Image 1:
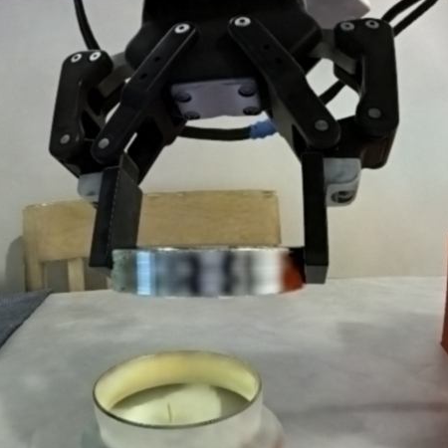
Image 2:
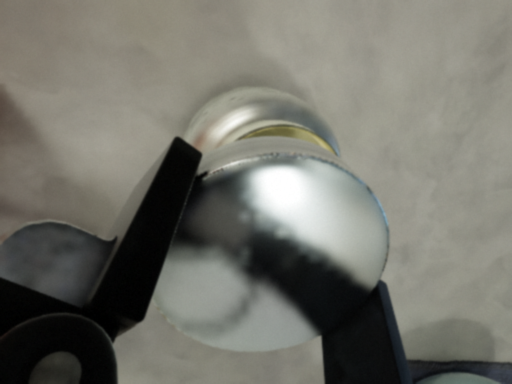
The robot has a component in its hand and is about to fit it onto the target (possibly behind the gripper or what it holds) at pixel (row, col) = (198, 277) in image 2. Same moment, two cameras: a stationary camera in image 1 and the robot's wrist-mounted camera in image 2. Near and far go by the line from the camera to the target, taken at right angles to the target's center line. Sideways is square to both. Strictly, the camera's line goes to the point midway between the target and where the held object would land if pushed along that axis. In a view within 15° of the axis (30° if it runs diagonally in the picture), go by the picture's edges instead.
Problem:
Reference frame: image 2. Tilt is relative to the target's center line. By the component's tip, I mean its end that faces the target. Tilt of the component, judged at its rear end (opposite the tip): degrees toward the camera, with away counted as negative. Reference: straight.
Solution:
-2.3°
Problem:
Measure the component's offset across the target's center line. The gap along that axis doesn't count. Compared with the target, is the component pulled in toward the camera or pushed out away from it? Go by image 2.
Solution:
Pulled in
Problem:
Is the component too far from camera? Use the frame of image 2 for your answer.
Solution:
No
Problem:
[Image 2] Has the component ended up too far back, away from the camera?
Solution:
No
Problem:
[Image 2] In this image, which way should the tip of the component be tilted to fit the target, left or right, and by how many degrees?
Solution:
Left, 4.9 degrees
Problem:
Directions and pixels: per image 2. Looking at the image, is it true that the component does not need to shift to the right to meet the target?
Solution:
No
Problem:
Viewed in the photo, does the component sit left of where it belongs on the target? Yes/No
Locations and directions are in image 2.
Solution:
Yes
